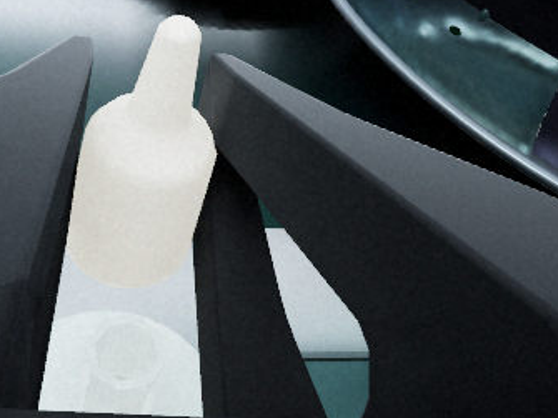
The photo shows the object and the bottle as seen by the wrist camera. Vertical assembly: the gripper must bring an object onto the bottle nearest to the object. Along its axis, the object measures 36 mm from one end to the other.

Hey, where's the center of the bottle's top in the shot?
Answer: x=125, y=350
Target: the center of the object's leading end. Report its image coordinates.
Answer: x=127, y=234
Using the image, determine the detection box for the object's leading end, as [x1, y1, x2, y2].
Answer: [63, 186, 189, 288]
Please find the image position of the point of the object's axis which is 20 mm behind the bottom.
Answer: x=150, y=128
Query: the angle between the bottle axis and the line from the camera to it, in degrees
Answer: 30
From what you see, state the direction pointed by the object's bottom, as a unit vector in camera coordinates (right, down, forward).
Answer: [-0.19, 0.78, 0.59]
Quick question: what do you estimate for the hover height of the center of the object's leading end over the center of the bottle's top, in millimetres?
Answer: 28.9
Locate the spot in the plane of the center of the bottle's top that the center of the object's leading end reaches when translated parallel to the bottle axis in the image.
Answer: x=104, y=346
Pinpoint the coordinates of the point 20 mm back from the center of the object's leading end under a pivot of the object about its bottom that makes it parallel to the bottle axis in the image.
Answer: x=148, y=132
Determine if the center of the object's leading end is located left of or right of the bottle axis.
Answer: Left
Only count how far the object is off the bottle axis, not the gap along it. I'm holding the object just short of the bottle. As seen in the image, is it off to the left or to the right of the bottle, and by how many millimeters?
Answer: To the left, 3.4 mm
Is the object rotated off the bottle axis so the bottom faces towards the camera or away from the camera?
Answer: Towards
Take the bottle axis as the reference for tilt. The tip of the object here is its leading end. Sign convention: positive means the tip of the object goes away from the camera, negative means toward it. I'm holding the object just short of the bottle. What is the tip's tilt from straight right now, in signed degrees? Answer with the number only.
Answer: -2
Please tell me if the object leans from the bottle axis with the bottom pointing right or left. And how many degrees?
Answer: 0°
